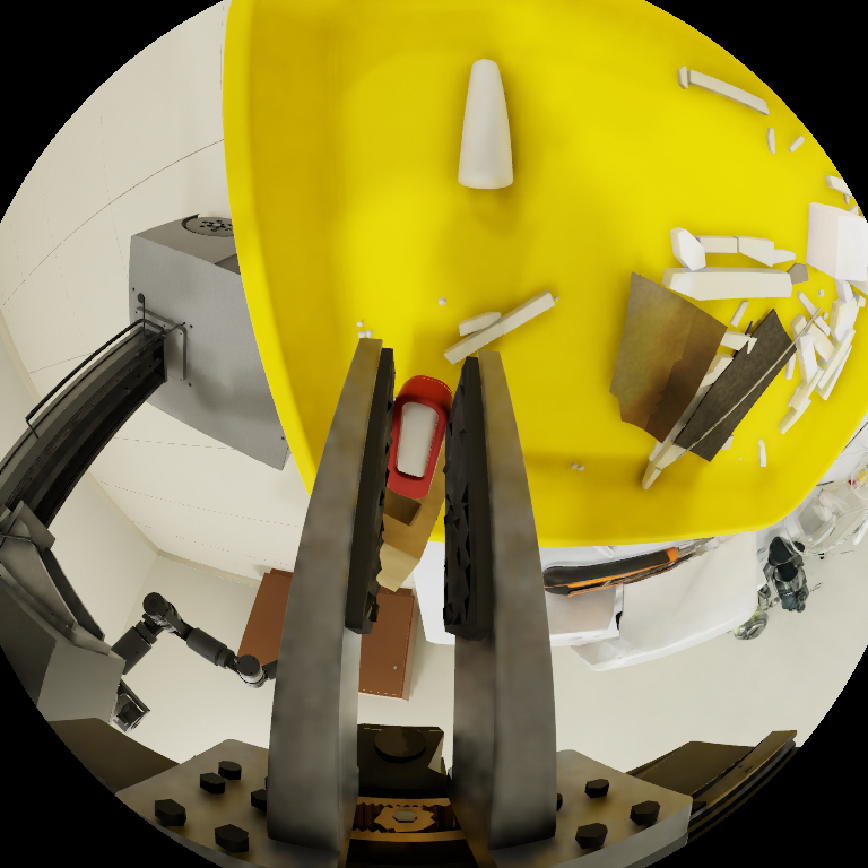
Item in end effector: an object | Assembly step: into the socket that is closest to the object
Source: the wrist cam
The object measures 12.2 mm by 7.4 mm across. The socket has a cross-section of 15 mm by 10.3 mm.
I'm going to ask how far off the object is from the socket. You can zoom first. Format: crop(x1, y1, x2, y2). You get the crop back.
crop(310, 310, 540, 540)
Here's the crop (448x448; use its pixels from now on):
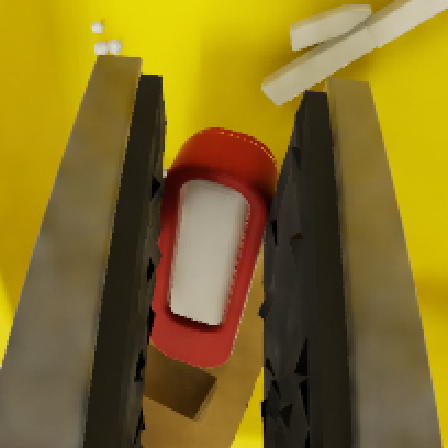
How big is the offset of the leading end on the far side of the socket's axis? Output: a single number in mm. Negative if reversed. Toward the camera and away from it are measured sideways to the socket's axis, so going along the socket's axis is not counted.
-2
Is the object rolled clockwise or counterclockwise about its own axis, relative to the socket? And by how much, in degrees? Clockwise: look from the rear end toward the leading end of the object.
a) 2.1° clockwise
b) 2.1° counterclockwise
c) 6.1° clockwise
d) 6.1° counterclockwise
d
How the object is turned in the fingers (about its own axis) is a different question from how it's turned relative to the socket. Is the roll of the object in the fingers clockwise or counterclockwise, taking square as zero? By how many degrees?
Clockwise, 13.6°
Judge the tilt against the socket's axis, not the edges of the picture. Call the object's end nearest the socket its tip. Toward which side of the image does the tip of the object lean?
Right
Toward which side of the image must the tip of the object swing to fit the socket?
Left
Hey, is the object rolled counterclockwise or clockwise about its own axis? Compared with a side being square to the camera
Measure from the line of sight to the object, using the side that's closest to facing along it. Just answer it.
Clockwise
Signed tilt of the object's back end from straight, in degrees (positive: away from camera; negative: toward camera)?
-8.4°
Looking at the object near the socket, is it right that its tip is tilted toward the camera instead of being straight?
No
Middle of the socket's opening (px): (170, 381)
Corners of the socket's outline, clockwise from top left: (143, 340), (220, 379), (200, 424), (118, 382)
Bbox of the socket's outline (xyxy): [118, 340, 220, 424]
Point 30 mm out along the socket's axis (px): (229, 262)
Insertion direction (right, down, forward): [-0.34, 0.68, 0.65]
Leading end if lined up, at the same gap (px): (193, 334)
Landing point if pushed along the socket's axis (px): (169, 391)
